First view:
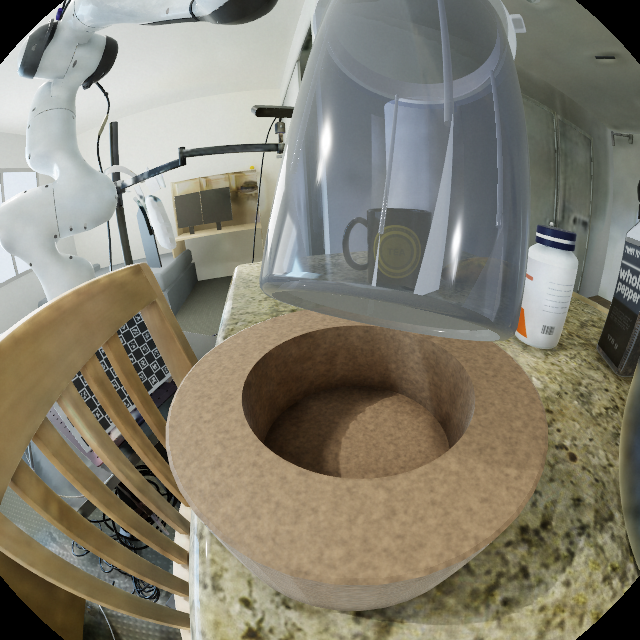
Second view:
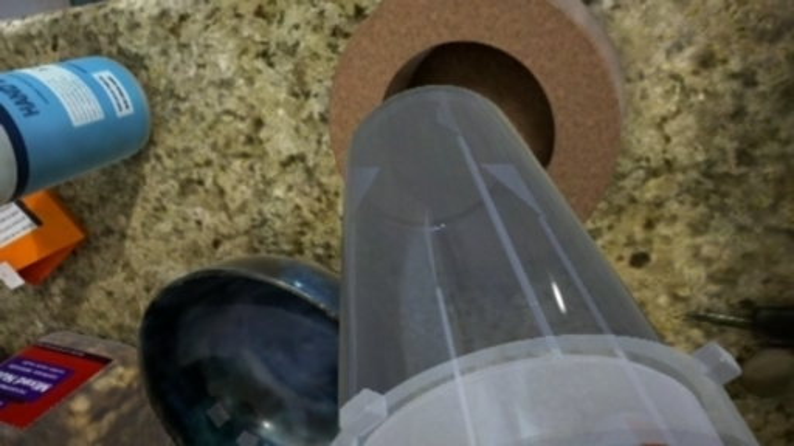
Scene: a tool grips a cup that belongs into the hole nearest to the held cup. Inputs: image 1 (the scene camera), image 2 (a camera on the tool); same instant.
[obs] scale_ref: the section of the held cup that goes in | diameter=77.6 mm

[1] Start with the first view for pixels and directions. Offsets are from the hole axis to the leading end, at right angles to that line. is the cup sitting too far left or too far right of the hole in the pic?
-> too far right
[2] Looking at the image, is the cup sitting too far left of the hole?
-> No
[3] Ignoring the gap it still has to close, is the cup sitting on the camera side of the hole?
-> Yes
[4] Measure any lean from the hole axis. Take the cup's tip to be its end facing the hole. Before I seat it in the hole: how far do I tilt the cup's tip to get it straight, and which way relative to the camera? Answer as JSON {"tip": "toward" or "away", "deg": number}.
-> {"tip": "away", "deg": 30}
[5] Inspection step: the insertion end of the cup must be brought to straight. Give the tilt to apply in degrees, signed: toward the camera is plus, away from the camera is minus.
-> -30°
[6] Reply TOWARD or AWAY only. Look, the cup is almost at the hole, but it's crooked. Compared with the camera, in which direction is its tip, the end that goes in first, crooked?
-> TOWARD
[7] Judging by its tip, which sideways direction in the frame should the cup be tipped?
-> Right
